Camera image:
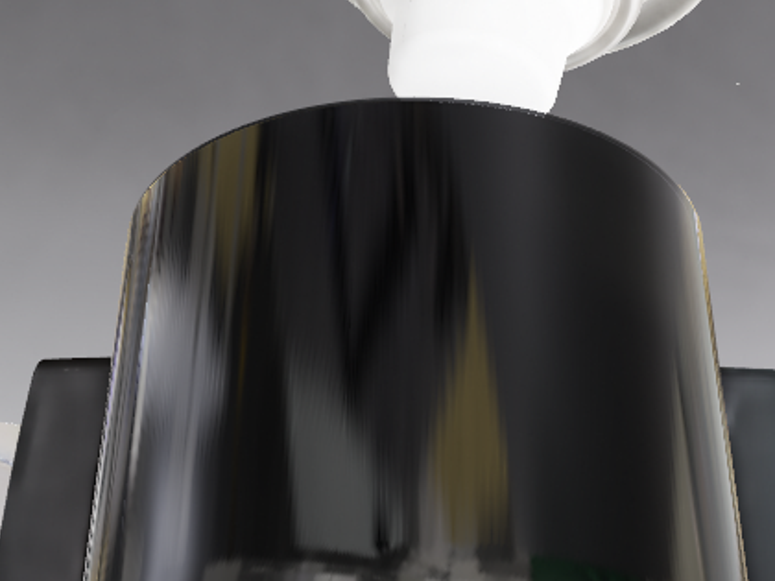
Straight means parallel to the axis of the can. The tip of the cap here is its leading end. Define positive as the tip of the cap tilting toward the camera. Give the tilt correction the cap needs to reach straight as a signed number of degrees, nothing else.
2.8
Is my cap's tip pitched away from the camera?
Yes.
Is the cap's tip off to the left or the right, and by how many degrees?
The left, 10.2°
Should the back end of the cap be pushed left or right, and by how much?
Left, 10.2°
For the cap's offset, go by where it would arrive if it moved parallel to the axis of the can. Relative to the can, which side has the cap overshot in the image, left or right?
Left
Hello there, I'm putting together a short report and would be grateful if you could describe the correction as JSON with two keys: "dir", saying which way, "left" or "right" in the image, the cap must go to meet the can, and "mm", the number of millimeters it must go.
{"dir": "right", "mm": 2.1}
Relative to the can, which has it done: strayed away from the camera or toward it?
away
